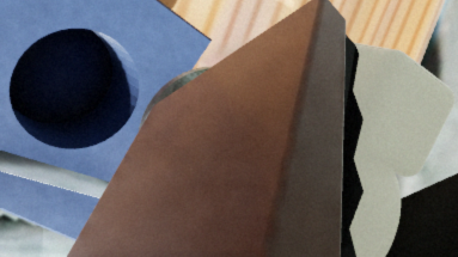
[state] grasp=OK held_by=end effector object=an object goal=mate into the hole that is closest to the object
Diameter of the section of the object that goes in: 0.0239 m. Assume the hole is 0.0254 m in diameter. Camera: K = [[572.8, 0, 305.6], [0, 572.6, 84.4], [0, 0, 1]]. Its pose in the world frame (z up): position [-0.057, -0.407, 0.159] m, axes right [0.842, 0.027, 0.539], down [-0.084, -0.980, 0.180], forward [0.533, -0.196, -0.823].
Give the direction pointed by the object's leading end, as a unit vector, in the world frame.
[0.05, -0.02, -1.00]
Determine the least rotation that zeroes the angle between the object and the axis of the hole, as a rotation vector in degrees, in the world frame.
[1, 3, 0]
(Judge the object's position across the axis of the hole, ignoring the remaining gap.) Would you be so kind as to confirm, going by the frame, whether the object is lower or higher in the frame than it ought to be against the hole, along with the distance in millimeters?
Lower, 3 mm
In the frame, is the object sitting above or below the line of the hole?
Below
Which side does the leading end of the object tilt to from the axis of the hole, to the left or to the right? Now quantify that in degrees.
right, 3°
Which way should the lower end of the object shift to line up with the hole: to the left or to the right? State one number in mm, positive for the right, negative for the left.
-14
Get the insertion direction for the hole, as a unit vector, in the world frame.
[0.00, 0.00, -1.00]
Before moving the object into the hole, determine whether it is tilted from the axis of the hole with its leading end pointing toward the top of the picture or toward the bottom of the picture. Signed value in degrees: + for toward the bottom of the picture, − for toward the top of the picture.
1
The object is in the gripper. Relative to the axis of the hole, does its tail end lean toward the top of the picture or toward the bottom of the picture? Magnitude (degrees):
up, 1°
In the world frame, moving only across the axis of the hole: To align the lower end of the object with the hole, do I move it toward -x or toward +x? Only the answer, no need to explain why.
-x
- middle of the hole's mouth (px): (78, 89)
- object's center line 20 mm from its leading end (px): (259, 170)
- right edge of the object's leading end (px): (272, 126)
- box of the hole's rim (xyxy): [9, 28, 139, 148]
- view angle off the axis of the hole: 16°
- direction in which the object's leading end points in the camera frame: [-0.50, -0.16, 0.85]
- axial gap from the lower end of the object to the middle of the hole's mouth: 35 mm
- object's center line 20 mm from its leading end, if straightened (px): (265, 172)
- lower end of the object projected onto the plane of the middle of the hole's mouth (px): (144, 95)
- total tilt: 3°
